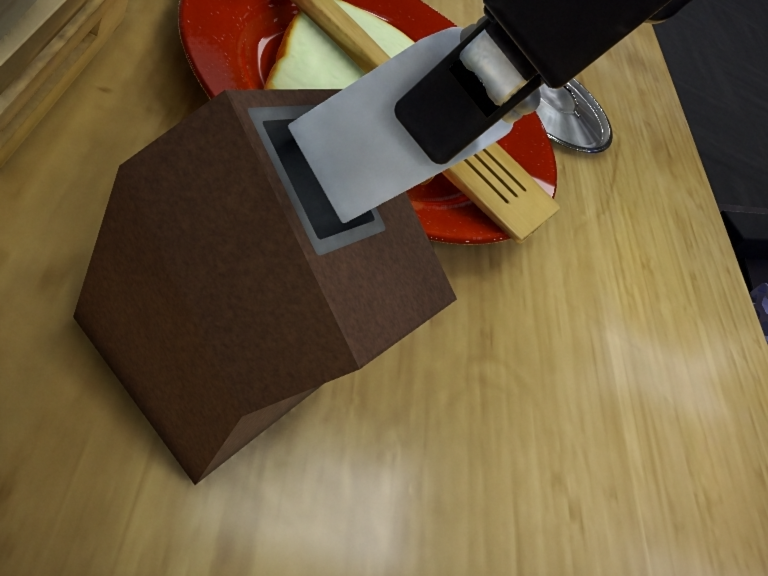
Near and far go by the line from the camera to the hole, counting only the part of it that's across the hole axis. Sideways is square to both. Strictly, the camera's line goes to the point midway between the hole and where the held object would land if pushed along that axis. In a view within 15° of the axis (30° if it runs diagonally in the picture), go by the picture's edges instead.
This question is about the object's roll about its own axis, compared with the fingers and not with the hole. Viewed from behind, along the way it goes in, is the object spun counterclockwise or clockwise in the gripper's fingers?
clockwise

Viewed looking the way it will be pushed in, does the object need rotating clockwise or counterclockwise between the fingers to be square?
counterclockwise

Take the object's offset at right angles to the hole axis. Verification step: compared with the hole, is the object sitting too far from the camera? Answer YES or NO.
YES

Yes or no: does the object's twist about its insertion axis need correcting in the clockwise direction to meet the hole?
Yes

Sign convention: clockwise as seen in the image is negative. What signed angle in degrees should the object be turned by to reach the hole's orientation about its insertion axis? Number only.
-7.3
